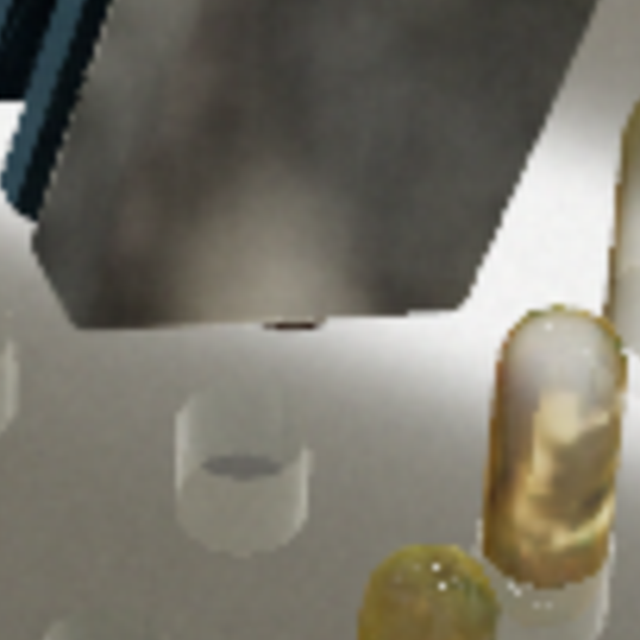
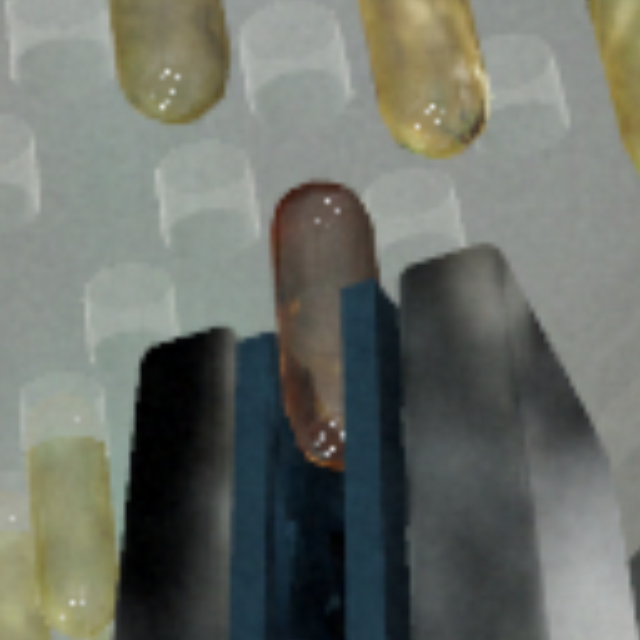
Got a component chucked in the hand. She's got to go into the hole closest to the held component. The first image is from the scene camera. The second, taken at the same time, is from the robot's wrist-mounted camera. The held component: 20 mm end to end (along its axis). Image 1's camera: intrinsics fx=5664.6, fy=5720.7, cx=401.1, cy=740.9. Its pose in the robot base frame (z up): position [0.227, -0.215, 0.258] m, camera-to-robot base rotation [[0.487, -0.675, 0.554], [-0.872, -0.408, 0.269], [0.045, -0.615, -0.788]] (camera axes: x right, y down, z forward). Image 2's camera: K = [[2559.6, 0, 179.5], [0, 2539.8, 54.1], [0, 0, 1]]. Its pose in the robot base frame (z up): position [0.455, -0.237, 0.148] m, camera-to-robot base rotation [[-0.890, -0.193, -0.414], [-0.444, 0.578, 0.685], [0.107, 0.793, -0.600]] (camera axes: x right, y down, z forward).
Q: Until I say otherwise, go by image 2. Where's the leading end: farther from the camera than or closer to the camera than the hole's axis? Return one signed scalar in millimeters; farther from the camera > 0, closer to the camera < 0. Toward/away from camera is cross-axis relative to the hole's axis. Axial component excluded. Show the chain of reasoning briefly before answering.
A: Image 2: leading end at (317, 192), hole at (300, 100)
Image 1: leading end at (280, 313), hole at (243, 428)
Let g be the gap along the axis, d the offset away from image 2's camera, and s the offset to the right in image 2
s ≈ 0.1 mm
In image 2 it looks 5.6 mm out along the axis: 0.81 g + 0.58 d = 5.6
In image 1 it looks 1.5 mm across the axis (right is positive): -1.0 d + 0.1 s = 1.5
Solving: g = 8.0 mm, d = -1.5 mm
So: -1.5

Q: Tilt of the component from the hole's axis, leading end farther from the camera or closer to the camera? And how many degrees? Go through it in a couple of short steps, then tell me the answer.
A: If it were straight, the component would be seen about 57° from end-on
It's seen about 49° from end-on
Its back end leans 57 - 49 = 8° closer to the camera, so its leading end points farther from the camera
So: farther, 8°

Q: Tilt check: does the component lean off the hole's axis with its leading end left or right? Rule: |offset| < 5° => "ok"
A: ok
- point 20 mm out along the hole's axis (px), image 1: (253, 130)
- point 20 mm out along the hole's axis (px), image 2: (347, 378)
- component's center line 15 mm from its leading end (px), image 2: (338, 392)
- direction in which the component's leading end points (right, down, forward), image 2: [-0.04, -0.71, 0.70]
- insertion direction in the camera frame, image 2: [-0.11, -0.79, 0.60]
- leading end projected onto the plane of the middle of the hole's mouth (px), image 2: (299, 86)
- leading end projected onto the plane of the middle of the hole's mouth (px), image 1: (275, 428)

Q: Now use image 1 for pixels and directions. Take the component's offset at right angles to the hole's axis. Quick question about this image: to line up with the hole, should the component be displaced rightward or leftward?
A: It should be displaced leftward.

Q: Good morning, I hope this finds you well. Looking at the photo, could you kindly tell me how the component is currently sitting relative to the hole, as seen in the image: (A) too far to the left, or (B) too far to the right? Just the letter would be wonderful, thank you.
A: B

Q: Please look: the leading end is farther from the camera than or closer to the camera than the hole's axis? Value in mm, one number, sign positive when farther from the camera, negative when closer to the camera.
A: 0.1
